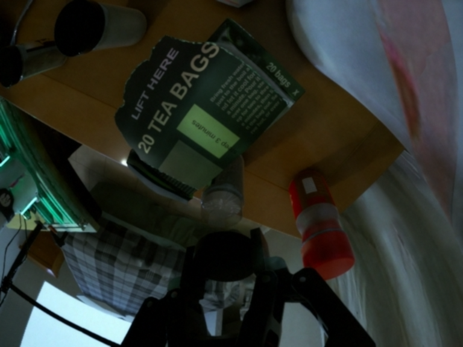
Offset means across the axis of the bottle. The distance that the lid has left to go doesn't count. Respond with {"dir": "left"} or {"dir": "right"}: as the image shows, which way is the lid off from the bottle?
{"dir": "right"}
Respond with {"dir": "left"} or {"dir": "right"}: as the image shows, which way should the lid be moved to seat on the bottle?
{"dir": "left"}
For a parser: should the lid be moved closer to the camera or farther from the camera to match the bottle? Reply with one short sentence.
It should be moved farther from the camera.
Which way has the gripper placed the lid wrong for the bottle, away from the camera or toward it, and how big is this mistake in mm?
Toward the camera, 11.8 mm.
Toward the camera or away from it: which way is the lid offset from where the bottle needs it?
Toward
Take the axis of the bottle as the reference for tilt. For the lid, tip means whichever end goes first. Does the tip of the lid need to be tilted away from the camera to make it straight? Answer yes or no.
no
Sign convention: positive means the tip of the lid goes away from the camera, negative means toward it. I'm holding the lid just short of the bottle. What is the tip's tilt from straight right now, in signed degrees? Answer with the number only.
8
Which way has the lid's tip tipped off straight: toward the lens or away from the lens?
Away from the lens, by 8°.
